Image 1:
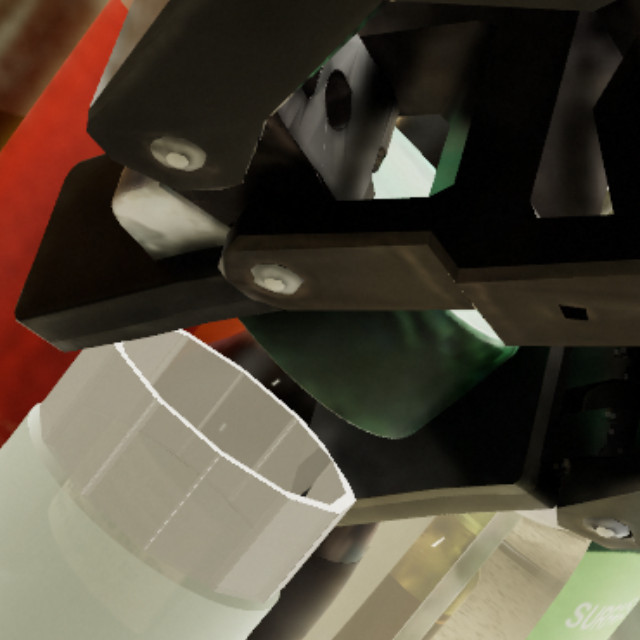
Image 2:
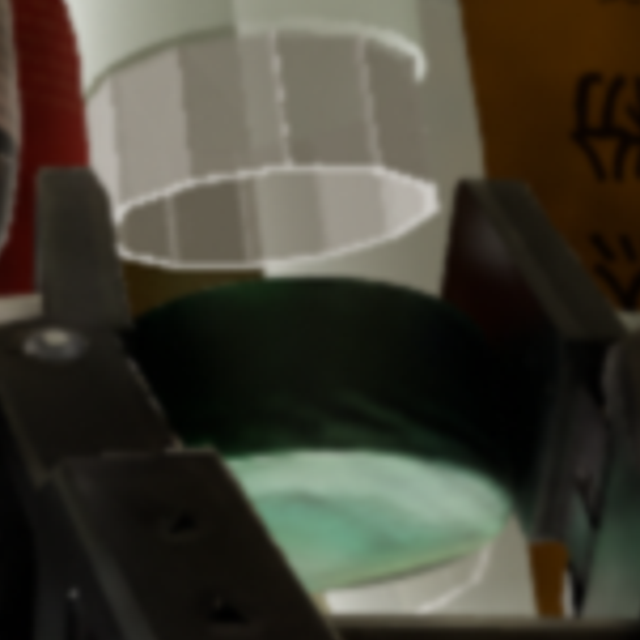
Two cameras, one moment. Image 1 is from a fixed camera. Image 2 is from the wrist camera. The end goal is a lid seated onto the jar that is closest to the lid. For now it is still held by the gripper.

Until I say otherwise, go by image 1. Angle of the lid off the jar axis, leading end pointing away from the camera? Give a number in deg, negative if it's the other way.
9
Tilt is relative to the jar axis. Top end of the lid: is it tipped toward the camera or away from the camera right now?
toward
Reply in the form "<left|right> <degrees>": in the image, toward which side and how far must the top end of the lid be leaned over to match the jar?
left 11
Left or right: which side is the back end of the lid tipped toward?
Right
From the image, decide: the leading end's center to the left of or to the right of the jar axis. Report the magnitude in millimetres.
Left, 2.4 mm
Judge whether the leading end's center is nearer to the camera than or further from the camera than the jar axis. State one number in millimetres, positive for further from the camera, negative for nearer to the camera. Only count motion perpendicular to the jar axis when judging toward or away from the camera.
2.1
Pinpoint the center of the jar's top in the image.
(233, 409)
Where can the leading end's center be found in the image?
(298, 294)
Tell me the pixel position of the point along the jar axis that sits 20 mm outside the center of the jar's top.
(339, 277)
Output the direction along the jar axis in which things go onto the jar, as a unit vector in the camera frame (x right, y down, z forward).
[-0.61, 0.76, 0.23]
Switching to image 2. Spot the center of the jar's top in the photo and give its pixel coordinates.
(267, 221)
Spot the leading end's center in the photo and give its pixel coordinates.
(287, 369)
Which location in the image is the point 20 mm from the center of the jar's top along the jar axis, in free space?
(290, 411)
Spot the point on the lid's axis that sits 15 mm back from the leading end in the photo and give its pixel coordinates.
(301, 508)
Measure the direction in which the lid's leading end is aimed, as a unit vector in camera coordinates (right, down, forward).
[-0.01, -0.83, 0.56]
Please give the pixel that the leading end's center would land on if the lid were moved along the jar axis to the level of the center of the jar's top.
(270, 229)
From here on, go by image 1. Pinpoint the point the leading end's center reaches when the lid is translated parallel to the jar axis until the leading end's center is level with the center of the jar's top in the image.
(220, 392)
